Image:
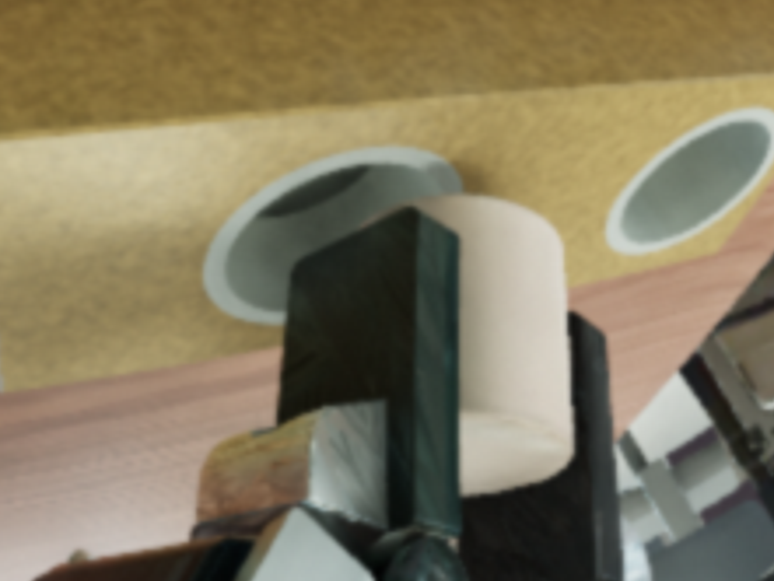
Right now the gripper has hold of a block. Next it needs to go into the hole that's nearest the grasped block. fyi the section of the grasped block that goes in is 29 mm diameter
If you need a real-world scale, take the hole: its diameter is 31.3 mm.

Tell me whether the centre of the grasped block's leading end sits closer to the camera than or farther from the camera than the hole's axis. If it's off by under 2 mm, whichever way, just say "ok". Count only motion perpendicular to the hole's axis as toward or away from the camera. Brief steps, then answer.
Leading end at [455, 253], hole at [337, 243]
Gap along the axis ≈ 6.6 mm
Pushed straight in, it lands at [435, 216]
Its miss has a component of 20.4 px farther from the camera
Scale that way ≈ 3.87 px/mm
Offset = 20.4 / 3.87 = 5.3 mm
Answer: Farther
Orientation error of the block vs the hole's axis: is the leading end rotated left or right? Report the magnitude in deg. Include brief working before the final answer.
Leading end at [455, 253]
10 mm back along its center line: [455, 318]
If it were straight, that would be at [488, 312]
The difference has a component of 31.7 px left
At about 7.72 px/mm, that's 31.7 / 7.72 = 4.1 mm
Its back end leans asin(4.1 / 10) = 24° that way, so its leading end points right
Answer: 24 deg right
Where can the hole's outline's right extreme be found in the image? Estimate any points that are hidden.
[442, 190]
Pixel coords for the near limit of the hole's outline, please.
[300, 183]
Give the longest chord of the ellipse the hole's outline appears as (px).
233
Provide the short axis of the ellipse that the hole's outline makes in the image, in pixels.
125
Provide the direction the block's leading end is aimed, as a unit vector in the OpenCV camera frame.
[0.02, -0.78, 0.63]
